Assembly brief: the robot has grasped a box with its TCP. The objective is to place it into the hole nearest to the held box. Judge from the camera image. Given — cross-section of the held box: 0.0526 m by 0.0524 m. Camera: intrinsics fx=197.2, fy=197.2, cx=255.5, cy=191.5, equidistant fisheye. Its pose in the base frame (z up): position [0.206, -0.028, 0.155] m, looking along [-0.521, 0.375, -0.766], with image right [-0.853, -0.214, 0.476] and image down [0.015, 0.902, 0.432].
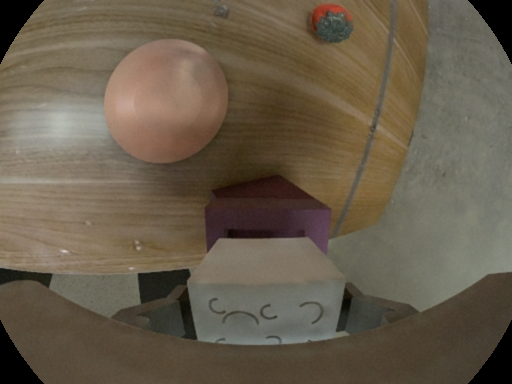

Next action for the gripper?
Swing the box's back end 6° away from the camera, pivoting on its leading end. Shift the box 0.004 m away from the camera. Then push it straight in.
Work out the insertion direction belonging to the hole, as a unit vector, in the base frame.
[-0.53, 0.24, -0.81]
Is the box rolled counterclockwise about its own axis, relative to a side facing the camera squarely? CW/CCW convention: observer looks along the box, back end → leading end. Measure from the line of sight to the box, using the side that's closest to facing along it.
no
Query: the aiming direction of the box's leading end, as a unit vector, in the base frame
[-0.54, 0.34, -0.77]
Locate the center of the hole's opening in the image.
(263, 265)
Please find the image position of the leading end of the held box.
(263, 279)
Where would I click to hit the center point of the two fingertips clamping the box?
(265, 300)
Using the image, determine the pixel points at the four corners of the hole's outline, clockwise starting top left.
(224, 228), (305, 229), (298, 294), (227, 294)
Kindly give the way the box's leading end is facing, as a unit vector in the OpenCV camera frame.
[0.02, -0.04, 1.00]
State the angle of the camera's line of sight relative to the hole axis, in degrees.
29
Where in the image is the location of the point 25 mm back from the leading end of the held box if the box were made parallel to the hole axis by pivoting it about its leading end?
(265, 305)
